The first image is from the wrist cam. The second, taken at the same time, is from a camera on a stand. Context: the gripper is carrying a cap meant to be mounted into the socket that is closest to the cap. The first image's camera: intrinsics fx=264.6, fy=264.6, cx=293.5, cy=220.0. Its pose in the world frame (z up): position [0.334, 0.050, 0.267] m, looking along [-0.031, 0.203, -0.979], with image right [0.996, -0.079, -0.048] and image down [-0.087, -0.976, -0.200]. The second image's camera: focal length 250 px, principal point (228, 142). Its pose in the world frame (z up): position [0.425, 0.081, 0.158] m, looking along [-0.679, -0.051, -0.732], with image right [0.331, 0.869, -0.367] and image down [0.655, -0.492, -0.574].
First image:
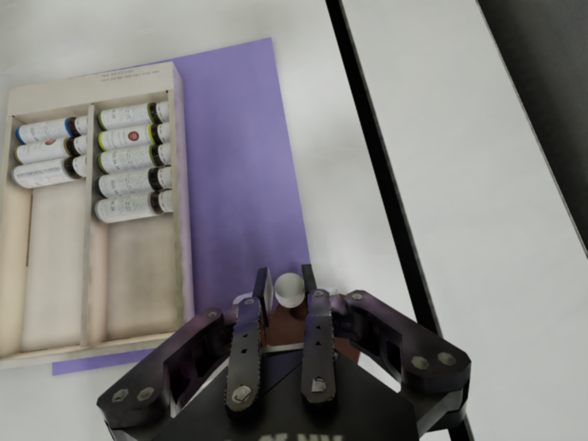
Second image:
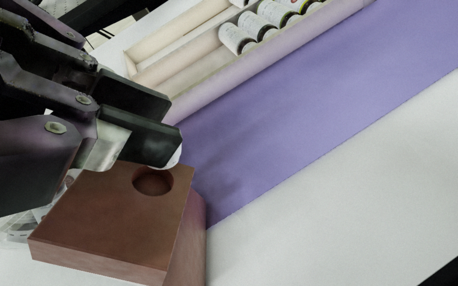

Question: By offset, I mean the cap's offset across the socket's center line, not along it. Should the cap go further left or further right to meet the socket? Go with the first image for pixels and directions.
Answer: right

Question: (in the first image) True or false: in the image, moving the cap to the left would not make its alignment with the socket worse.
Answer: False

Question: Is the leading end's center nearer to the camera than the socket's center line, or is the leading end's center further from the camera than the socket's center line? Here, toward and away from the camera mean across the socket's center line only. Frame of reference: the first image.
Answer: Further

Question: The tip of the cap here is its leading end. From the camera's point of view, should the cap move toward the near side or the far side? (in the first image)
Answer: Toward the near side.

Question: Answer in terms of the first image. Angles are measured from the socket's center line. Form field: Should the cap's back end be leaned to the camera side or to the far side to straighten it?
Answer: The back end should be leaned 7.6° to the far side.

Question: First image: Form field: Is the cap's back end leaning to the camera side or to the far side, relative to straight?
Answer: The back end leans 7.6° to the camera side.
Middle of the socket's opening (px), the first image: (303, 306)
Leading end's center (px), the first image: (290, 295)
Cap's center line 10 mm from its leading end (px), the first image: (289, 287)
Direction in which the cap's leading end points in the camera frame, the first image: [0.08, 0.73, 0.68]
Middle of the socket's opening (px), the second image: (153, 179)
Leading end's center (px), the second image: (160, 156)
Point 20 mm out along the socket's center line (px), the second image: (159, 153)
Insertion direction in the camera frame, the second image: [-0.32, 0.76, 0.57]
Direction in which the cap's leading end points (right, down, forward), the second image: [-0.20, 0.75, 0.63]
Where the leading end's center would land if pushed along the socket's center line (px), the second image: (158, 168)
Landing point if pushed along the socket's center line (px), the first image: (292, 303)

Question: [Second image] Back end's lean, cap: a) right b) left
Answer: b

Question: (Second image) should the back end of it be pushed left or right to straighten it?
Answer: right

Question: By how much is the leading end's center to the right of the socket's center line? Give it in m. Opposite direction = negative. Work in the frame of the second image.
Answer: 0.0013

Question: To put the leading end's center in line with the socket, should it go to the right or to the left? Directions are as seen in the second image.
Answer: Left
